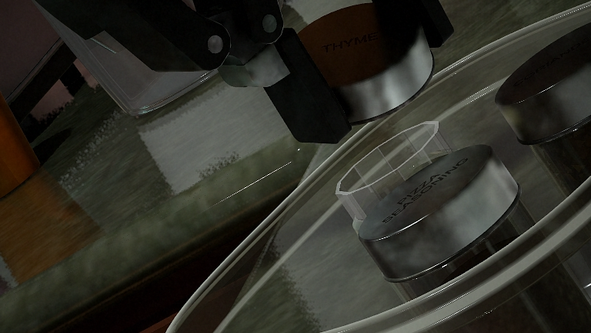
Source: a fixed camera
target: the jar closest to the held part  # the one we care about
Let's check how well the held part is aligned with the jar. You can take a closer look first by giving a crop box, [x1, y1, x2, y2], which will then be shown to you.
[210, 0, 520, 310]
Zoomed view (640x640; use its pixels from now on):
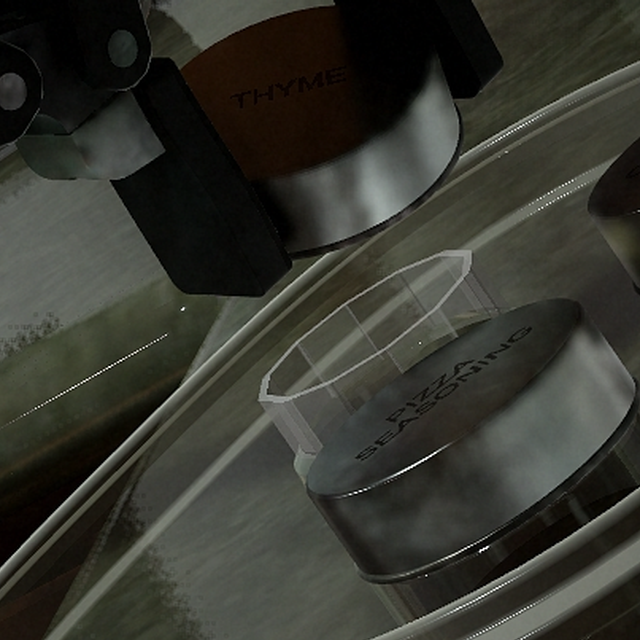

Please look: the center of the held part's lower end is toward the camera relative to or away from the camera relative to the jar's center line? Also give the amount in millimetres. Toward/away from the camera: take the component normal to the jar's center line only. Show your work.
Bottom at (316, 169), jar at (365, 325)
Gap along the axis ≈ 22.5 mm
Pushed straight on, it lands at (401, 293)
Its miss has a component of 5.0 px away from the camera
Scale that way ≈ 1.64 px/mm
Offset = 5.0 / 1.64 = 3.0 mm
=> away, 3.0 mm

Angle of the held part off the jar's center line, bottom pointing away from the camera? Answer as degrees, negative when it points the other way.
22

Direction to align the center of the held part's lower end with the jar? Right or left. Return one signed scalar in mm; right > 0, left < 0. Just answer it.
-7.0

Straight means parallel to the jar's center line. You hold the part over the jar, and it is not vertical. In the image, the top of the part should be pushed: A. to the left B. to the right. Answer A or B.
A

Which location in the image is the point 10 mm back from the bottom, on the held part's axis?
(297, 113)

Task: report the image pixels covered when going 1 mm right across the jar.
6.9

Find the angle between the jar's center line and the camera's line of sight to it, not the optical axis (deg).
76 deg

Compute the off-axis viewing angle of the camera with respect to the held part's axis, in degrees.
57 deg

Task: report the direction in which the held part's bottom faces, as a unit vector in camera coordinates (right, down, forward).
[0.30, 0.77, 0.56]

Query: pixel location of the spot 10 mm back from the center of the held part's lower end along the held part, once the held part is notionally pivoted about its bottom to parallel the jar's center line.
(278, 112)

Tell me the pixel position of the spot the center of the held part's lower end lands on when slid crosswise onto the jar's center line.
(279, 200)

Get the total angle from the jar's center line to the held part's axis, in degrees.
25 deg
